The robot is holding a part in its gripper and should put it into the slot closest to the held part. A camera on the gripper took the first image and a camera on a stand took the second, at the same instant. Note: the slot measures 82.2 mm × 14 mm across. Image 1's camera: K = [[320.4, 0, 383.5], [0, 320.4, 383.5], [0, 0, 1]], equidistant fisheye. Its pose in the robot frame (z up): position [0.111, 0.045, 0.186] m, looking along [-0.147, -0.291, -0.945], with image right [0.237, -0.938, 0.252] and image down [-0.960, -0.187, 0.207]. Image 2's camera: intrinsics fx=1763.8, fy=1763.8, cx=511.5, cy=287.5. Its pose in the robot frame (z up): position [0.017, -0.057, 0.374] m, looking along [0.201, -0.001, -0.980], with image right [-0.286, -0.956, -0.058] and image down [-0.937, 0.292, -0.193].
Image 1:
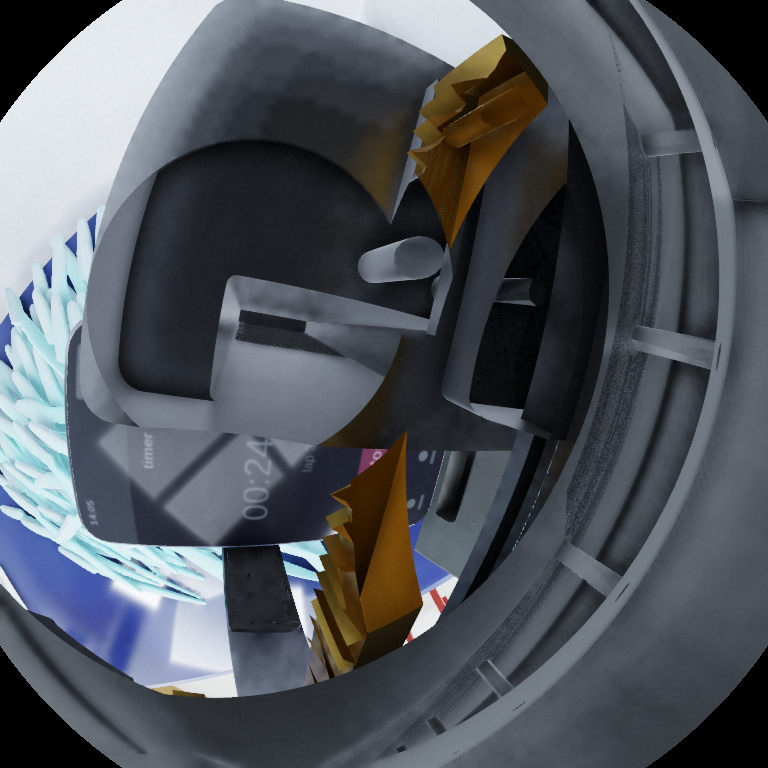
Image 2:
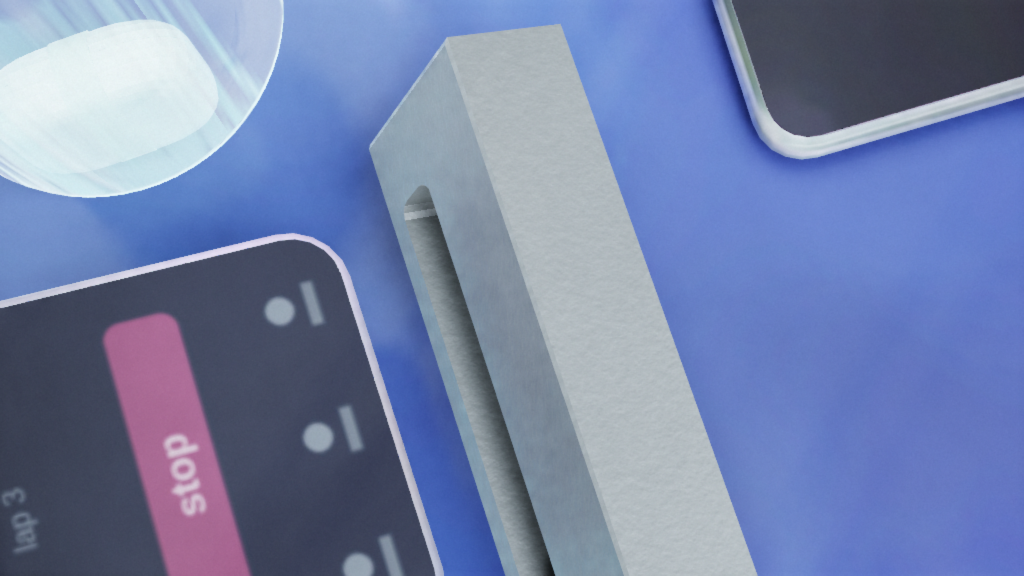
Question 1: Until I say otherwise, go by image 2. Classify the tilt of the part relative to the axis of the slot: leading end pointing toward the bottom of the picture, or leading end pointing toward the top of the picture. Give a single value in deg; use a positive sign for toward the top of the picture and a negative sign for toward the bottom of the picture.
3
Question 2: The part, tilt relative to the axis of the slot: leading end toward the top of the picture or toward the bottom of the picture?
up
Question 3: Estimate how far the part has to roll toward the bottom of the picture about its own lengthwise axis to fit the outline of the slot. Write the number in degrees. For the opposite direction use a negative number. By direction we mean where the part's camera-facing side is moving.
0
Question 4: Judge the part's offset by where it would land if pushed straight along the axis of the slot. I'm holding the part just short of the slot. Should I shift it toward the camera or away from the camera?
I should shift it toward the camera.
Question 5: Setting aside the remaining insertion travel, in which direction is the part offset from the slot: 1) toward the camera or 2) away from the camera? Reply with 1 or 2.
2
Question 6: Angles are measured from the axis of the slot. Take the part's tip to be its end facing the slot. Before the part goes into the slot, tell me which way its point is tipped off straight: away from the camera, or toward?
Toward
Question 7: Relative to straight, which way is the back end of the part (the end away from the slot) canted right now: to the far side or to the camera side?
Far side
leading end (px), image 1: (440, 450)
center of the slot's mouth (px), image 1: (464, 449)
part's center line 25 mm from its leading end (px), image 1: (397, 452)
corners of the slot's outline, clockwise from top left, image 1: (471, 367), (495, 373), (453, 524), (434, 513)
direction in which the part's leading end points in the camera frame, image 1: [0.83, 0.10, 0.55]
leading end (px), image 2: (393, 422)
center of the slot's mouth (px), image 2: (478, 396)
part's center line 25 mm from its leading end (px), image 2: (259, 459)
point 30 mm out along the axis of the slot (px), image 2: (327, 430)
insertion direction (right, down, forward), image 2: [0.87, -0.17, 0.46]
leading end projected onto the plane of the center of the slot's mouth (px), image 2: (472, 404)
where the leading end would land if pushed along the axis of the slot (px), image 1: (458, 447)
